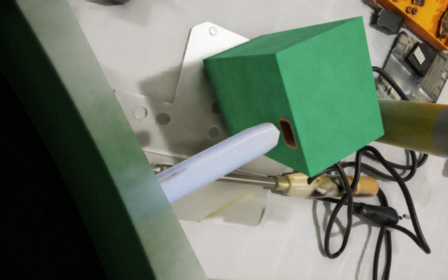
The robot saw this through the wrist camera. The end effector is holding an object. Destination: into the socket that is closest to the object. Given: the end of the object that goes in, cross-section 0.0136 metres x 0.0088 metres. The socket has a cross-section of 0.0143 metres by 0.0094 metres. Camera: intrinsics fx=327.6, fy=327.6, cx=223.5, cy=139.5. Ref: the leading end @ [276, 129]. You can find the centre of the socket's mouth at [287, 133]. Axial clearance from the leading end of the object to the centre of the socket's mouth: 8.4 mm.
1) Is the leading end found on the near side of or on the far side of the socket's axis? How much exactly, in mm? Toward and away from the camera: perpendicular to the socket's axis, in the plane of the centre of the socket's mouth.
8.4 mm to the near side
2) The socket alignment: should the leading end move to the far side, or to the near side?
far side
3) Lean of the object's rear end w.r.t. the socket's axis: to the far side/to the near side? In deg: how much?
0.2 degrees to the far side
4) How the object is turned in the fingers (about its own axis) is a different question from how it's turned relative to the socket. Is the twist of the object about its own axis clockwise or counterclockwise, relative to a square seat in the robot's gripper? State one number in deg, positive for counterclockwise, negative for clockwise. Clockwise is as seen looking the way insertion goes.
0.5
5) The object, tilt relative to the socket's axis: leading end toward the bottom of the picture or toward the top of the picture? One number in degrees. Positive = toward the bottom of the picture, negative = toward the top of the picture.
-0.6
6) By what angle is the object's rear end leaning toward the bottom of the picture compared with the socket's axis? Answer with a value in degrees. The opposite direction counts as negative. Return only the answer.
0.6
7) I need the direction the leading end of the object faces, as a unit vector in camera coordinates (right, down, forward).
[0.85, -0.44, 0.28]
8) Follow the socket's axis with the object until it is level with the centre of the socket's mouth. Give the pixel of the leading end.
[290, 122]
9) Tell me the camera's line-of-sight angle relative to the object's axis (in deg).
64.8
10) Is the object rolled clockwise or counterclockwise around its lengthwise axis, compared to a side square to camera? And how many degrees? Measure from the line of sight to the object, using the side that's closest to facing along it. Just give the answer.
22.4 degrees clockwise
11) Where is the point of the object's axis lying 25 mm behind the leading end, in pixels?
[232, 152]
